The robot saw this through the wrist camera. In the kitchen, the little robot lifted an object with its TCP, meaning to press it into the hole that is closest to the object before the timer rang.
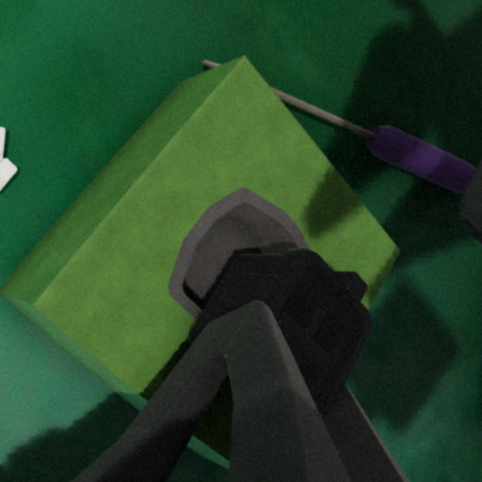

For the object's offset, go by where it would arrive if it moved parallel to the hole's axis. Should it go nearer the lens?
No
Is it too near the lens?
Yes
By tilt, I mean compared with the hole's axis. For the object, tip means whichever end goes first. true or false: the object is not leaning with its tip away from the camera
true
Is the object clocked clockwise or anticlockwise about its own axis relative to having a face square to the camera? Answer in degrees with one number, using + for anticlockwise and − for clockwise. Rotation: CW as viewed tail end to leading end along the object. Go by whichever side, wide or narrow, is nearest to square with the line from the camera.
-27.9
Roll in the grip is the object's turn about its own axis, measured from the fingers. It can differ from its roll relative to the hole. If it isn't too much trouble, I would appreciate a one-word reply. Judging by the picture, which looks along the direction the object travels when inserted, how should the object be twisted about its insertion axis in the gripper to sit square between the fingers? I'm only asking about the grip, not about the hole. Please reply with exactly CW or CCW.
CW
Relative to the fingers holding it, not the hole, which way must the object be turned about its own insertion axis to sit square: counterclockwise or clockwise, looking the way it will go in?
Clockwise
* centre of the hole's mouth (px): (250, 280)
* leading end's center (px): (247, 325)
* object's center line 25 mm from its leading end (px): (322, 335)
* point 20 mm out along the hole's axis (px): (304, 284)
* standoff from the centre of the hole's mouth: 2 mm
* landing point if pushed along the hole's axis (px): (242, 324)
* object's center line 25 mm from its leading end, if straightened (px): (317, 336)
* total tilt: 3.8°
